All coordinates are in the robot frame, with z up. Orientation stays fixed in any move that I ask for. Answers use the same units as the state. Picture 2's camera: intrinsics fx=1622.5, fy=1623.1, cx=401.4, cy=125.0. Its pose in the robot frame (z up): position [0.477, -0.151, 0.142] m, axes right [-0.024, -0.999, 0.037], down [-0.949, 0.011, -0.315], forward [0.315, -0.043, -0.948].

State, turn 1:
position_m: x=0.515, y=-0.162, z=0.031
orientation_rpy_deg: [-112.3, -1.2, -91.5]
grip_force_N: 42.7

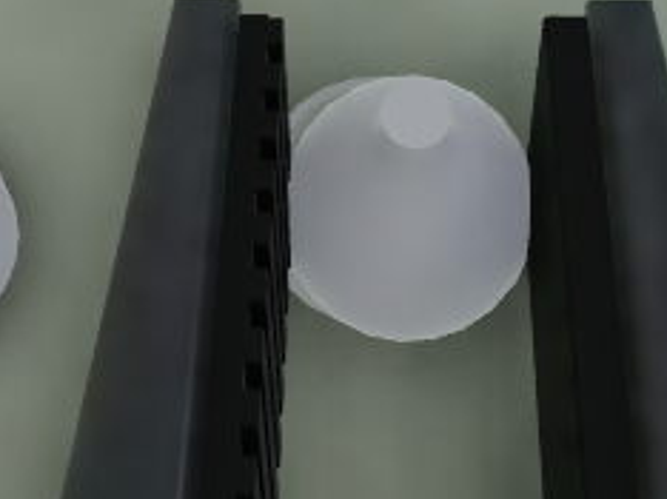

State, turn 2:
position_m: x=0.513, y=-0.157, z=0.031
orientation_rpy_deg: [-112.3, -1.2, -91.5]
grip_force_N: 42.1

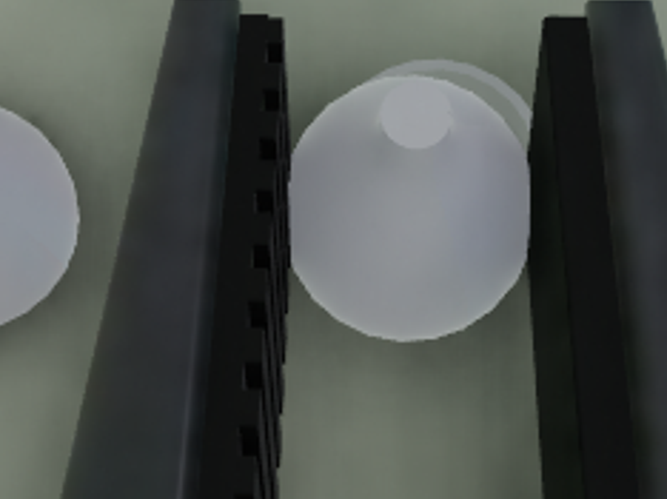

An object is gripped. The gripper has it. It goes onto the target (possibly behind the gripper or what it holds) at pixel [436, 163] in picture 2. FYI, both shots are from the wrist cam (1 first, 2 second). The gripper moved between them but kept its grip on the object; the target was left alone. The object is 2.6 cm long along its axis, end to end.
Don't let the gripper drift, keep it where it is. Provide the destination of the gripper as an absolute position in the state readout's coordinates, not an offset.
x=0.513, y=-0.157, z=0.031
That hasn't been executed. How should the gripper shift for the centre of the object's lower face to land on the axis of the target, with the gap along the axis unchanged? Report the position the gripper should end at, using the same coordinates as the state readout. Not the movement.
x=0.520, y=-0.160, z=0.031
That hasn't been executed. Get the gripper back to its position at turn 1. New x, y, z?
x=0.515, y=-0.162, z=0.031
